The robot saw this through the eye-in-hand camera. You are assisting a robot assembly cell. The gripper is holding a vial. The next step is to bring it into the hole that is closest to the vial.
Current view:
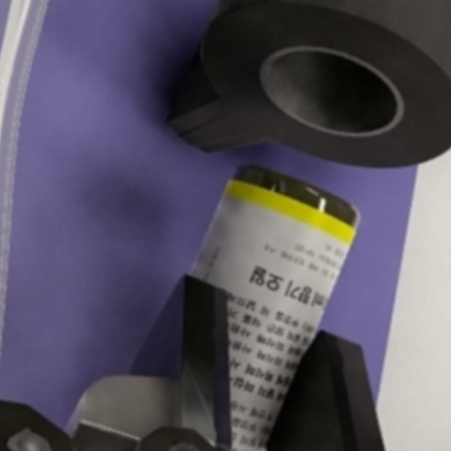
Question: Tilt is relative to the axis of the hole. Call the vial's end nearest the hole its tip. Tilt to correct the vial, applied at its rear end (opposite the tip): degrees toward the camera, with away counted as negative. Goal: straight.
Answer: 20°

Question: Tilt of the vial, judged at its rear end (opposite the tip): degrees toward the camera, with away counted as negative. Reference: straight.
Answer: -20°

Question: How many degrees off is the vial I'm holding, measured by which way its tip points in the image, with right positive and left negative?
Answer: 3°
